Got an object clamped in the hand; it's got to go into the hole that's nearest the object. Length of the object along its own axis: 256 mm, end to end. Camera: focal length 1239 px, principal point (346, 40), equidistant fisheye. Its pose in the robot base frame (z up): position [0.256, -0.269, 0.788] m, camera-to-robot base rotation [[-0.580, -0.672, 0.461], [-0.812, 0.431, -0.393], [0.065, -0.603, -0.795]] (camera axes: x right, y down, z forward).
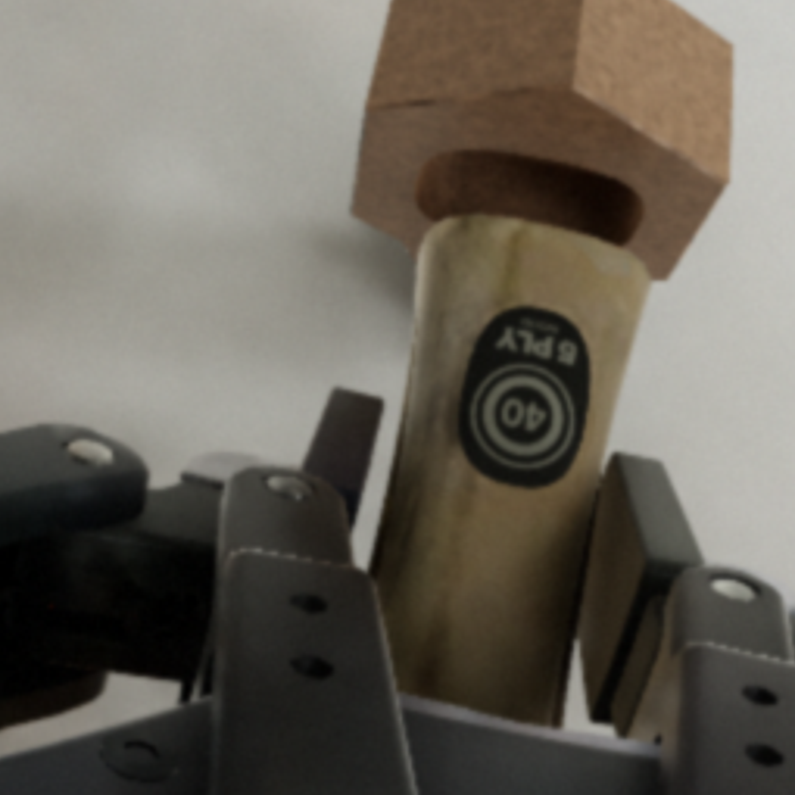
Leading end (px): (536, 267)
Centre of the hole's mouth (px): (528, 203)
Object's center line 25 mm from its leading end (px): (505, 413)
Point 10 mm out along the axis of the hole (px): (520, 259)
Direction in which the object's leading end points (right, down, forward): [0.25, -0.67, 0.69]
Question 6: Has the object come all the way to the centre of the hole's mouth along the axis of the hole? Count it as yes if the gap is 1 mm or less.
No
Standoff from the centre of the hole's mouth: 14 mm
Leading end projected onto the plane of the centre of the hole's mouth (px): (547, 189)
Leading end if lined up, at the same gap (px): (517, 279)
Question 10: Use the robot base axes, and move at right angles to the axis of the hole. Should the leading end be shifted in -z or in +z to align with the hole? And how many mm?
5 mm -z
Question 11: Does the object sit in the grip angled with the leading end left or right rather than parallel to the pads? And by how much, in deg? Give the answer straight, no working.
1° right
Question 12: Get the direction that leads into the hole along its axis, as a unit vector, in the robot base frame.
[0.68, -0.74, 0.00]
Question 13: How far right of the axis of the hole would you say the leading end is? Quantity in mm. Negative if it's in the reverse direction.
2
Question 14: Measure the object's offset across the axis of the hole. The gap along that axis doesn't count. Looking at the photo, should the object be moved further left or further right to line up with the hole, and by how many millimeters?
Further left, 2 mm
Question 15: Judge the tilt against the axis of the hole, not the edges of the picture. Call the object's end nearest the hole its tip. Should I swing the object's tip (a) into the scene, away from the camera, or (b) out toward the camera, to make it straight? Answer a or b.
b
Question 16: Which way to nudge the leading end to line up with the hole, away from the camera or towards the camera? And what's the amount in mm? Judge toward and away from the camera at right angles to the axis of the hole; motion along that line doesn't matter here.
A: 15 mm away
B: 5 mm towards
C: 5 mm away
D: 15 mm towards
C
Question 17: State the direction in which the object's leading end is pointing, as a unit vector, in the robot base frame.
[0.63, -0.77, -0.13]
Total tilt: 8°
